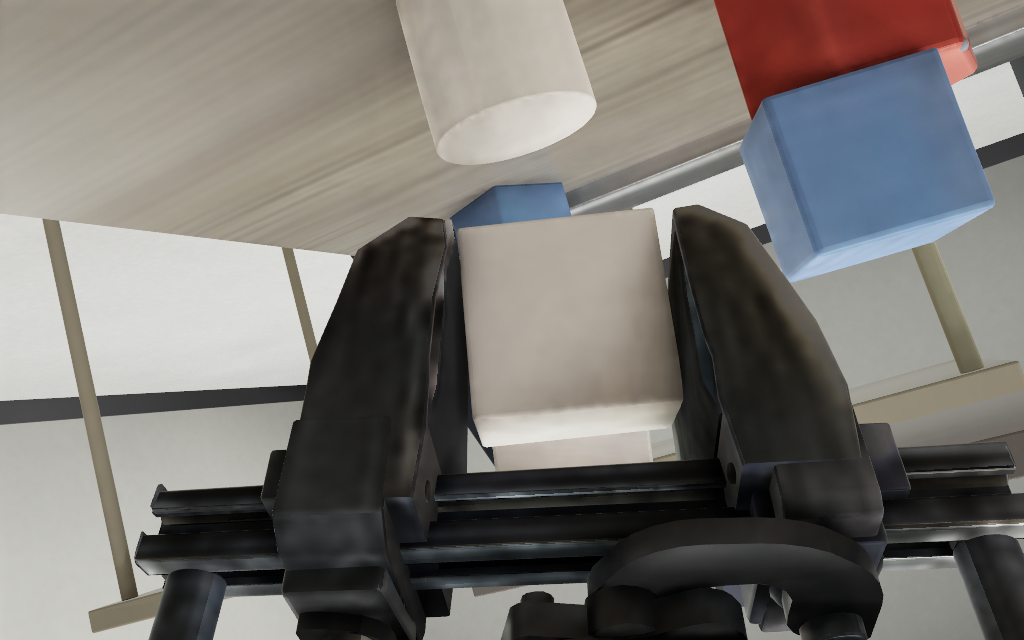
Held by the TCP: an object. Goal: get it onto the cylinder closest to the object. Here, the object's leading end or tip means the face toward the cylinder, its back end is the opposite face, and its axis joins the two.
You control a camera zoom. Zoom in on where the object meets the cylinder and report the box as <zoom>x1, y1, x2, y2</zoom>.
<zoom>180, 0, 780, 600</zoom>
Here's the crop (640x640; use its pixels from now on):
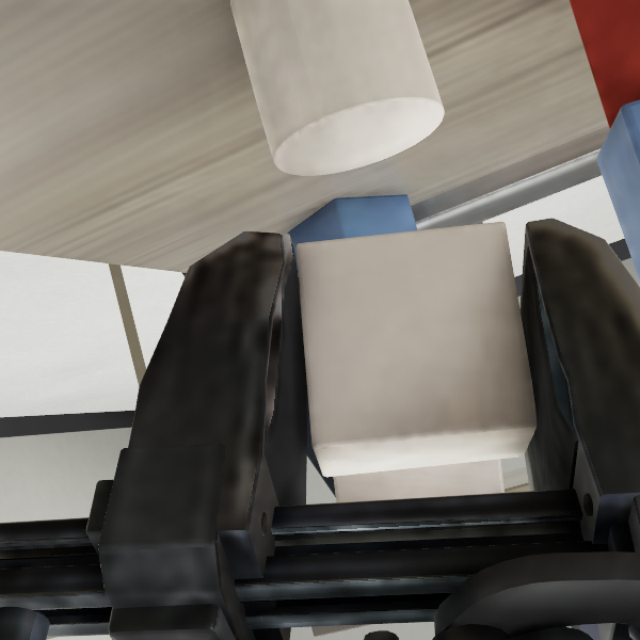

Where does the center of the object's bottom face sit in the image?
(401, 319)

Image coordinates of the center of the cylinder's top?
(360, 141)

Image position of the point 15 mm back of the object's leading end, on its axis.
(412, 405)

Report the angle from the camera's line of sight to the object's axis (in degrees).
67°

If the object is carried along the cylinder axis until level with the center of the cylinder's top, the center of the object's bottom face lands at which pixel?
(350, 144)

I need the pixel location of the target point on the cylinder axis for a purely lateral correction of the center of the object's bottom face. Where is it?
(411, 316)

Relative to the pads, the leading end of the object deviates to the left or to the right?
left

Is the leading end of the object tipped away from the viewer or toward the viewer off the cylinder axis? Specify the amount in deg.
away, 14°

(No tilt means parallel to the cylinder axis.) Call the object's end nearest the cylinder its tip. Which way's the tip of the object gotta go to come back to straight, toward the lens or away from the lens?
Toward

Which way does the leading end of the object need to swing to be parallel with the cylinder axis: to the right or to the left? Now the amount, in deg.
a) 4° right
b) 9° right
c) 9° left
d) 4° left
c

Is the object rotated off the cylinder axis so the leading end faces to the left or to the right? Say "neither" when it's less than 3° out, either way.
right

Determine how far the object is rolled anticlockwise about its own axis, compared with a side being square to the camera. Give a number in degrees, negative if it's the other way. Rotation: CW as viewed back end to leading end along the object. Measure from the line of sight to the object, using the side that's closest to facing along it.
-2

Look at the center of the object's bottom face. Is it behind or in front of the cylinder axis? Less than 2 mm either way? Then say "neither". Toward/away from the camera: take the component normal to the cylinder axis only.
neither

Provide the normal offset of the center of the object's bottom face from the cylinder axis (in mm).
2 mm
